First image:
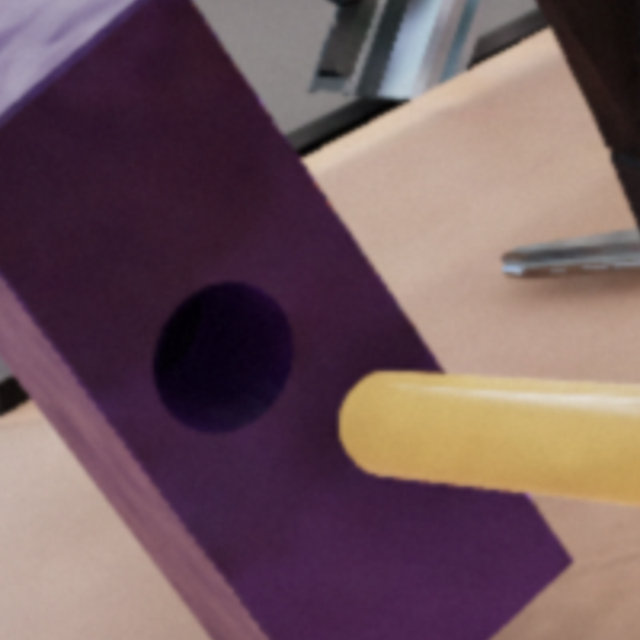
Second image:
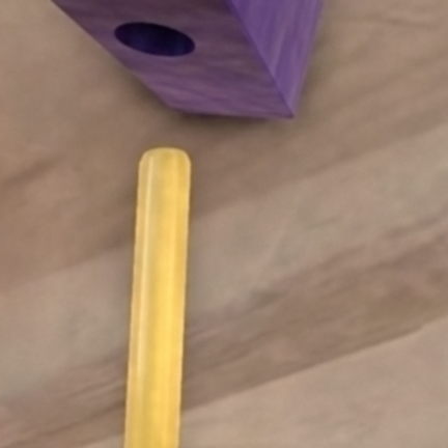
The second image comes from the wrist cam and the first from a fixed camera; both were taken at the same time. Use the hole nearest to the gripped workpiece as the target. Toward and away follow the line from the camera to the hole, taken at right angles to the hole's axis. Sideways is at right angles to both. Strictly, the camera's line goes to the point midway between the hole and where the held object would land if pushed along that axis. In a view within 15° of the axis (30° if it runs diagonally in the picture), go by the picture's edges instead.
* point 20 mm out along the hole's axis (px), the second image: (130,167)
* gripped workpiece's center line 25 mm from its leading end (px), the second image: (158,296)
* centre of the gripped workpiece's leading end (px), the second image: (165,155)
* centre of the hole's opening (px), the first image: (224,357)

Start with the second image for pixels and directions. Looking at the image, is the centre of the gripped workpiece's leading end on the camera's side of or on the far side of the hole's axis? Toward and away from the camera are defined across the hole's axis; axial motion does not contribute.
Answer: far side

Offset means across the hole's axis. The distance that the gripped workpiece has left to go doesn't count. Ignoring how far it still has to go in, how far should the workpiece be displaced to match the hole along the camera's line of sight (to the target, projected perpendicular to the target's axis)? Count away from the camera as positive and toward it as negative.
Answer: -3.5 mm
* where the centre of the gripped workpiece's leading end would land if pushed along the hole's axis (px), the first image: (286,376)
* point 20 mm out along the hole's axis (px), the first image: (330,413)

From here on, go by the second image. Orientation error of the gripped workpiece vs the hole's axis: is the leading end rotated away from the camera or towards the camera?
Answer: away
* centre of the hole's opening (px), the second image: (154,40)
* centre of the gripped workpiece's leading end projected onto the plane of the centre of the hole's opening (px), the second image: (185,54)

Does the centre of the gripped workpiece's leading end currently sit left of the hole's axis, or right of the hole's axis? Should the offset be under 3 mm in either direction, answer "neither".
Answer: right
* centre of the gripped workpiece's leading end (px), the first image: (375,422)
